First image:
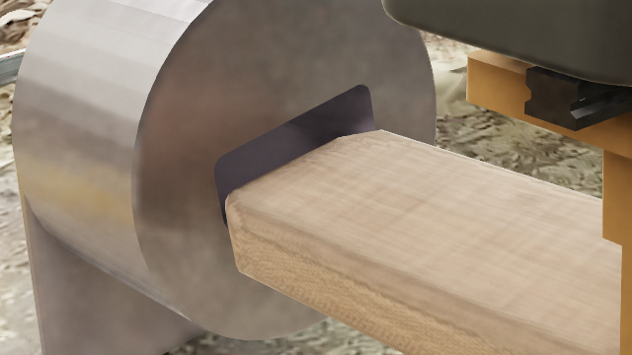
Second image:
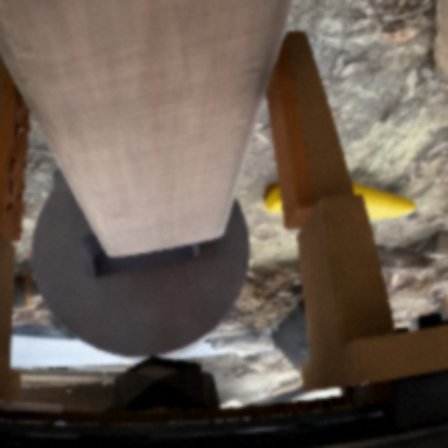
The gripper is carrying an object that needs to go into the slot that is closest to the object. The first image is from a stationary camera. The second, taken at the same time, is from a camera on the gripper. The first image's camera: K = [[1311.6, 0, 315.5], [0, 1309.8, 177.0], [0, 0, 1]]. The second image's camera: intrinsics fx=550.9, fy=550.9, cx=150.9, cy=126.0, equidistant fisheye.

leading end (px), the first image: [291, 190]
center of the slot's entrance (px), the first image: [299, 155]
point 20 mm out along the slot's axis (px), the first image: [354, 175]
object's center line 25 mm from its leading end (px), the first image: [363, 218]
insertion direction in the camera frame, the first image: [-0.64, -0.24, 0.73]
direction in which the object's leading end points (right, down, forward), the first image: [-0.63, -0.23, 0.74]
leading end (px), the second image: [163, 231]
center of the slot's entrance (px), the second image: [139, 246]
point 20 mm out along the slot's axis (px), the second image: [135, 234]
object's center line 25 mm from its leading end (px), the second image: [161, 214]
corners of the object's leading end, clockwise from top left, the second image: [113, 223], [206, 206], [214, 240], [119, 257]
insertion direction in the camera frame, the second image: [0.05, 0.44, 0.90]
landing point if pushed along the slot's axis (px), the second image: [164, 238]
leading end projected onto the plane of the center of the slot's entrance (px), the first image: [264, 180]
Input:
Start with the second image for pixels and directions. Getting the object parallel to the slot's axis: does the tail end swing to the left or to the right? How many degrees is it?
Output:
1° left
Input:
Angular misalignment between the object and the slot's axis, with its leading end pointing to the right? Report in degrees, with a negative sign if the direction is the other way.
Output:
-1
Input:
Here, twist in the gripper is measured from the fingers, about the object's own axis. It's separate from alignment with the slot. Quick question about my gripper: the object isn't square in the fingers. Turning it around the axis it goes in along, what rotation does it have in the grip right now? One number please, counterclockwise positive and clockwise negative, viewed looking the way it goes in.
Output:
8°
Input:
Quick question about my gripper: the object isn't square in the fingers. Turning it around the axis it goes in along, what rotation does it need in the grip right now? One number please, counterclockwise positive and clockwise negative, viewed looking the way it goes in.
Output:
-8°
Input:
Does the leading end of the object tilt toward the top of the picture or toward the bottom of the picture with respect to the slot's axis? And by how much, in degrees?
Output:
1° up
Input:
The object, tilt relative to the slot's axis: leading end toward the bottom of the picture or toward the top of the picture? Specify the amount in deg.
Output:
1° up
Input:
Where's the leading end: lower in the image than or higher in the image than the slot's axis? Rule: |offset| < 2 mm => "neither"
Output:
higher
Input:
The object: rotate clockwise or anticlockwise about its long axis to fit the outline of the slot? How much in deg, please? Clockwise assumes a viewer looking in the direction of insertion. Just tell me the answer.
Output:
1° anticlockwise
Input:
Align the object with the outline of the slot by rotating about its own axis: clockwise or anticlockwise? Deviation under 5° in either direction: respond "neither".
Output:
neither
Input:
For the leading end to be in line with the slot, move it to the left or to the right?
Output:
left
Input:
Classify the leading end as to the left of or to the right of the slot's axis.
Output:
right
